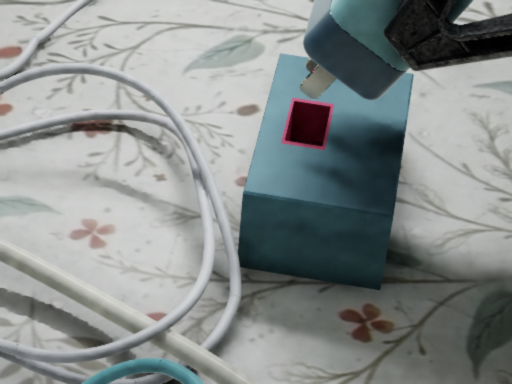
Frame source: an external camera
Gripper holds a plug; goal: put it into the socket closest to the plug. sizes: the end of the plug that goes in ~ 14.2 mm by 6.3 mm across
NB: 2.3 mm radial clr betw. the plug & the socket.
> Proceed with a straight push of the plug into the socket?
No. Tilt the plug's upper end 32.0° left and 4.7° closer to the camera, pivoting on its lower end. Twist it 2.1° counterclockwise, as seen from its upper end. Then slide it straight in.
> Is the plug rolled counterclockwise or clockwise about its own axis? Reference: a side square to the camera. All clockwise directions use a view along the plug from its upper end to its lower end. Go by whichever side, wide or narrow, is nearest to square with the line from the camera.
counterclockwise
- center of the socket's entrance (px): (308, 123)
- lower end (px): (308, 83)
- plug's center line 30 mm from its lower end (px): (375, 11)
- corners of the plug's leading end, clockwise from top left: (303, 64), (320, 77), (314, 101), (297, 89)
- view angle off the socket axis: 51.4°
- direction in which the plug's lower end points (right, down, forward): [-0.59, 0.61, 0.52]
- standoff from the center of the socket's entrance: 14.2 mm
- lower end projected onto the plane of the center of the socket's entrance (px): (304, 122)
